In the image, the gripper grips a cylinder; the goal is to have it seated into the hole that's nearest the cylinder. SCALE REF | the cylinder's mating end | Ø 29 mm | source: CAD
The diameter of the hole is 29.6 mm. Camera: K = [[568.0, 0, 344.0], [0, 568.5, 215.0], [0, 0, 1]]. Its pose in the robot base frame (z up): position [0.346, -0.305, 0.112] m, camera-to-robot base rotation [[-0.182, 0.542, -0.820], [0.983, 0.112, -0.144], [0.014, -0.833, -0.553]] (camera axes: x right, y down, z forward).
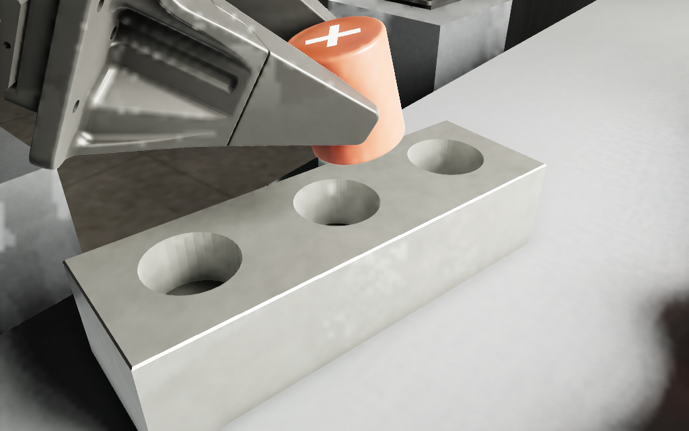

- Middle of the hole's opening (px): (336, 200)
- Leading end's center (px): (358, 139)
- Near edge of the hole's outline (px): (335, 226)
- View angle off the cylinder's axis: 60°
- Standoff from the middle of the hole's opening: 26.6 mm
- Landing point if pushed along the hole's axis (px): (356, 212)

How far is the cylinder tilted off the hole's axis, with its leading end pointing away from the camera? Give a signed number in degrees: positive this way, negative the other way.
5

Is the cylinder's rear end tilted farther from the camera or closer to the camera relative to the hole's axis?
Closer

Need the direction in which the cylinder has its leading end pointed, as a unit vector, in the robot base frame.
[-0.12, 0.21, -0.97]

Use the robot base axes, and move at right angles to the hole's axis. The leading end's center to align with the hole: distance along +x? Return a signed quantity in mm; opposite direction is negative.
-5.7

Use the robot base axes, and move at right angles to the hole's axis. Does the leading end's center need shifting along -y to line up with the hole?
Yes

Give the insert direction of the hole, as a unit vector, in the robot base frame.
[0.00, 0.00, -1.00]

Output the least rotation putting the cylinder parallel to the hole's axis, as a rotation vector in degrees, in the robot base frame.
[-12, -7, 0]

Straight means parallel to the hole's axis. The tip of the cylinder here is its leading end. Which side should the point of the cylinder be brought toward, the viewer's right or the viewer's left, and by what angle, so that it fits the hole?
The viewer's left, 13°

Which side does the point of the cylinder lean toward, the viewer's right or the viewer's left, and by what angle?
The viewer's right, 13°

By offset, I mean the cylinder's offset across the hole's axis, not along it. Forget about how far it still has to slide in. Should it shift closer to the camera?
No

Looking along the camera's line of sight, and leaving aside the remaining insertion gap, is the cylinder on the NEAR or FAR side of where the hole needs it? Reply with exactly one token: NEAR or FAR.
NEAR
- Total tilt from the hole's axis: 14°
